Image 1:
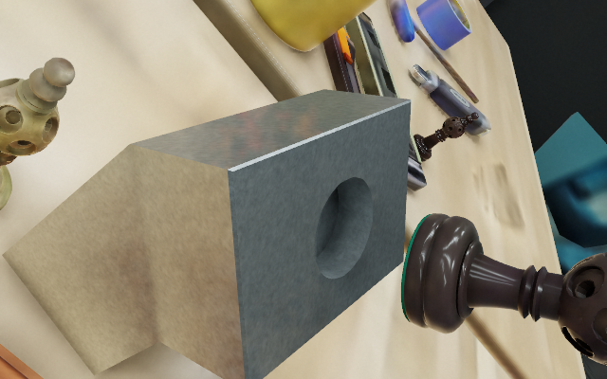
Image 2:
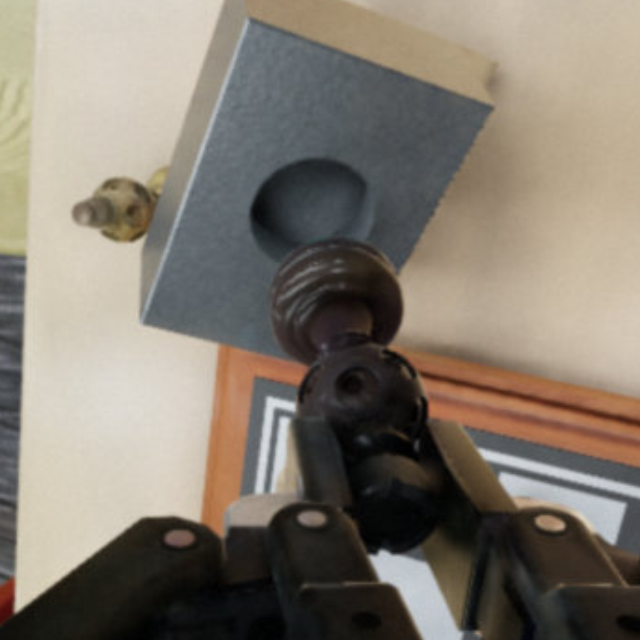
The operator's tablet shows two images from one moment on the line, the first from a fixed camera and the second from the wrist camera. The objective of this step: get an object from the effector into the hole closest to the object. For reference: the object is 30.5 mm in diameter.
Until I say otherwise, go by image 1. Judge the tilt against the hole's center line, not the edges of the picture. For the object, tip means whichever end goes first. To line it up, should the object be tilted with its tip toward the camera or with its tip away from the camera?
Tilt it 3° with its tip away from the camera.
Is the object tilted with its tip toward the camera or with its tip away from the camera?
It's tilted 3° with its tip toward the camera.
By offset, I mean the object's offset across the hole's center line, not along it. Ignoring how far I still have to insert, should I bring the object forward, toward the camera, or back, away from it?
I should bring it back.
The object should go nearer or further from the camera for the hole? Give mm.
Further, 1.3 mm.
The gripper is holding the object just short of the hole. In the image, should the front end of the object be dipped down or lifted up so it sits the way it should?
up
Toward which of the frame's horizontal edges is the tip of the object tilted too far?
Toward the bottom edge
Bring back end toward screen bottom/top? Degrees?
Toward screen bottom, 5°
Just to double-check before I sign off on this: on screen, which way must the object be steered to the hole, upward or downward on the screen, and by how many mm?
Upward, 4.3 mm
